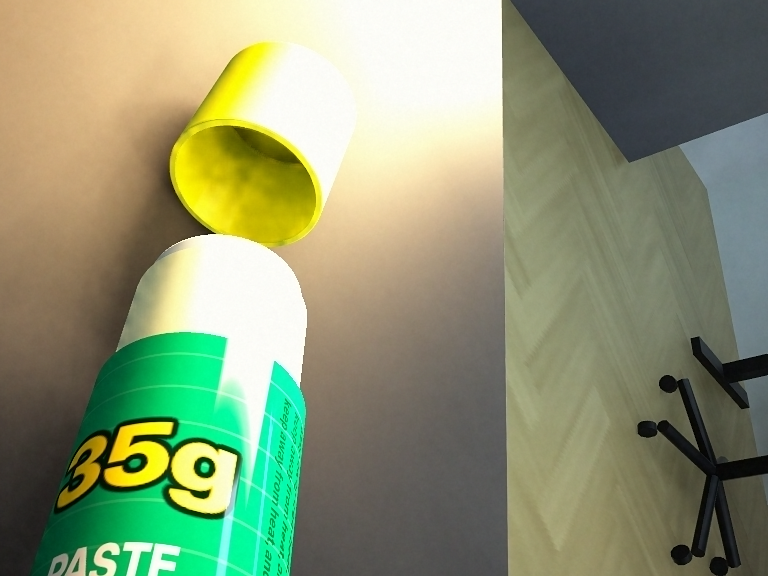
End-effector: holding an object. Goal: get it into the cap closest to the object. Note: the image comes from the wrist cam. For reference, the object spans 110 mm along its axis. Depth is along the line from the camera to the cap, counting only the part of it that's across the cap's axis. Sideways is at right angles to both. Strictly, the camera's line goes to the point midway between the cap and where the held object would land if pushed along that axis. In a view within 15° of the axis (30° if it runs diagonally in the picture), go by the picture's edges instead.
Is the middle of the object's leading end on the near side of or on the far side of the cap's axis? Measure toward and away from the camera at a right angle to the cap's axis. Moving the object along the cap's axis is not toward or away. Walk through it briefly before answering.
Leading end at [225, 292], cap at [245, 187]
Gap along the axis ≈ 30.4 mm
Pushed straight in, it lands at [279, 180]
Its miss has a component of 22.2 px to the near side
Scale that way ≈ 3.95 px/mm
Offset = 22.2 / 3.95 = 5.6 mm
Answer: Near side
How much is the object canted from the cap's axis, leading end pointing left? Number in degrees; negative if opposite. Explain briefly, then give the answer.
Leading end at [225, 292]
50 mm back along its center line: [166, 566]
If it were straight, that would be at [92, 570]
The difference has a component of 62.7 px right
At about 8.26 px/mm, that's 62.7 / 8.26 = 7.6 mm
Its back end leans asin(7.6 / 50) = 9° that way, so its leading end points left
Answer: 9
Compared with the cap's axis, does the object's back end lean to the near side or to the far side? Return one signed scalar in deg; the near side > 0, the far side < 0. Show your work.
If it were straight, the object would be seen about 49° from end-on
It's seen about 42° from end-on
Its back end leans 49 - 42 = 7° to the near side, so its leading end points to the far side
Answer: 7
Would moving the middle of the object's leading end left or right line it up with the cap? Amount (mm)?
Left, 5.1 mm
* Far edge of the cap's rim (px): [223, 233]
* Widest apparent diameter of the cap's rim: 148 px
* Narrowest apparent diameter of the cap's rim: 106 px
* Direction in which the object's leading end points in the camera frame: [0.01, -0.66, 0.75]
